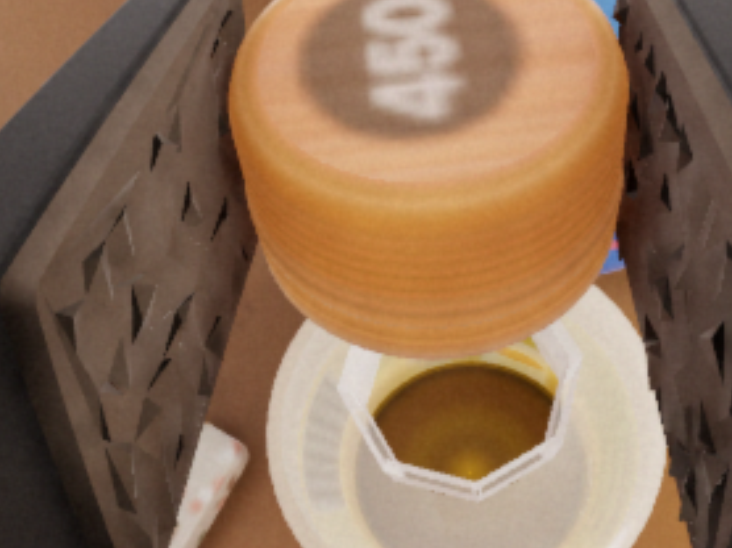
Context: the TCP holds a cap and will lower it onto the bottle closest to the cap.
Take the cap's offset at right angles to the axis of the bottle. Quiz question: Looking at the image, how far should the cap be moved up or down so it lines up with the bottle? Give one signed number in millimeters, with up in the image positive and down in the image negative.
-11.2 mm
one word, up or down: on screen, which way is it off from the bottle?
up
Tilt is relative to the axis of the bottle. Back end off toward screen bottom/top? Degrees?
Toward screen top, 18°
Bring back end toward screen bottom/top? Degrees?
Toward screen bottom, 18°
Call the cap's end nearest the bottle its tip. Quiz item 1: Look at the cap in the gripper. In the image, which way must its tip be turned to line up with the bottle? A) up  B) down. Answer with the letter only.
A
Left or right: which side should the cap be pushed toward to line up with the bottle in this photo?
right
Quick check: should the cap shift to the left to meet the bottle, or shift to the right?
It should shift to the right.
